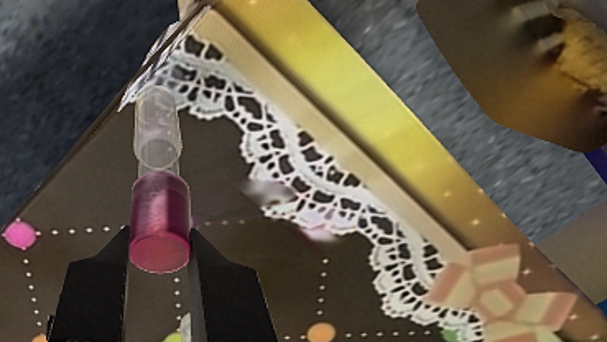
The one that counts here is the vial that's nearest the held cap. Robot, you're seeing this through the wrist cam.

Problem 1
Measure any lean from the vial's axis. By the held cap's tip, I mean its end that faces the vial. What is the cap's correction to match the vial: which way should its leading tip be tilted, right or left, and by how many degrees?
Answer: Left, 2 degrees
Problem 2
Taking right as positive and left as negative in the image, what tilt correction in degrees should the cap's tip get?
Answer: -2°
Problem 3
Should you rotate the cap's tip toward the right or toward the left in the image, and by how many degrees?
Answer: Toward the left, 2°
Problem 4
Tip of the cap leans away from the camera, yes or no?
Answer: No
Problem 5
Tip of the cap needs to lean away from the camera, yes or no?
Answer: Yes
